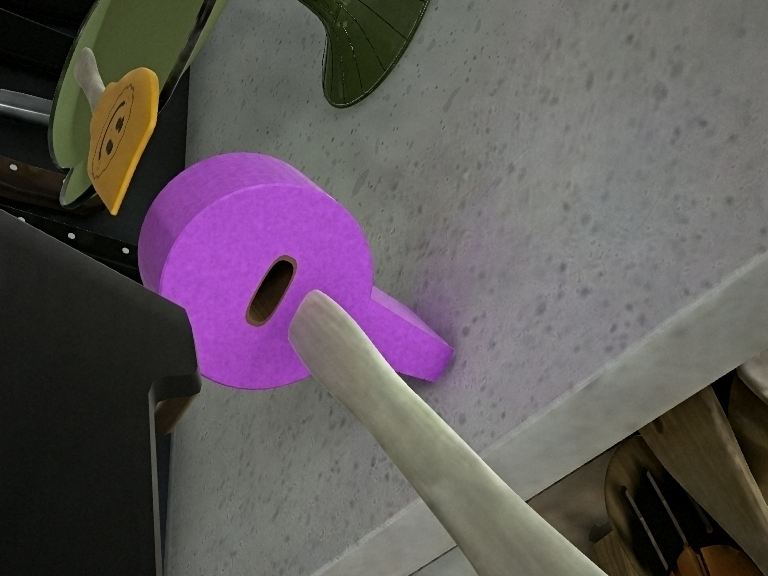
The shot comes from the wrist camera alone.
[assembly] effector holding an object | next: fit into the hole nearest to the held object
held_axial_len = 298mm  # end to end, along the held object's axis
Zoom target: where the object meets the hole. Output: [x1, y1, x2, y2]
[190, 190, 410, 410]
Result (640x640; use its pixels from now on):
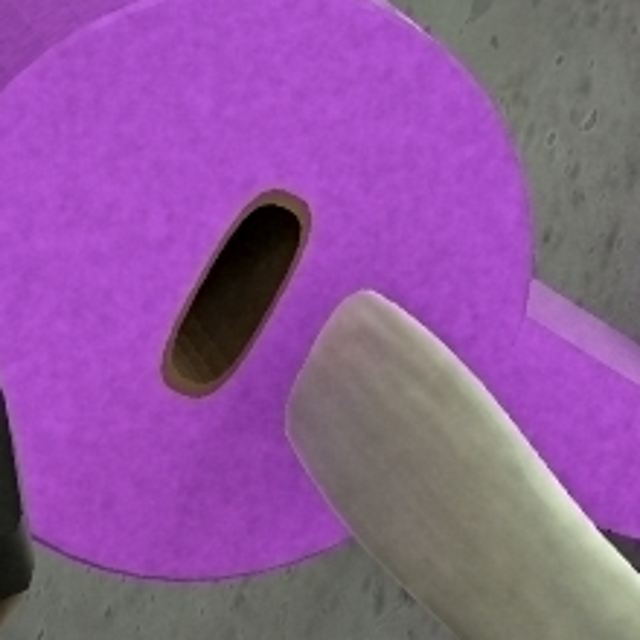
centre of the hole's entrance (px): (236, 294)
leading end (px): (326, 355)
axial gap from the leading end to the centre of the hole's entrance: 19 mm
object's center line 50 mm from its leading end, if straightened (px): (495, 562)
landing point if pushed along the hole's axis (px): (275, 292)

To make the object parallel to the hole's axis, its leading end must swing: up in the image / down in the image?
up

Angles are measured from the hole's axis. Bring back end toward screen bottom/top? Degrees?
Toward screen bottom, 6°

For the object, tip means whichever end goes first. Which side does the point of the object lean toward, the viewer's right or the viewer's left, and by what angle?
The viewer's right, 3°

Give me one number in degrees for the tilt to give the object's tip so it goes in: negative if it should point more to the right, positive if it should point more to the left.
+3°
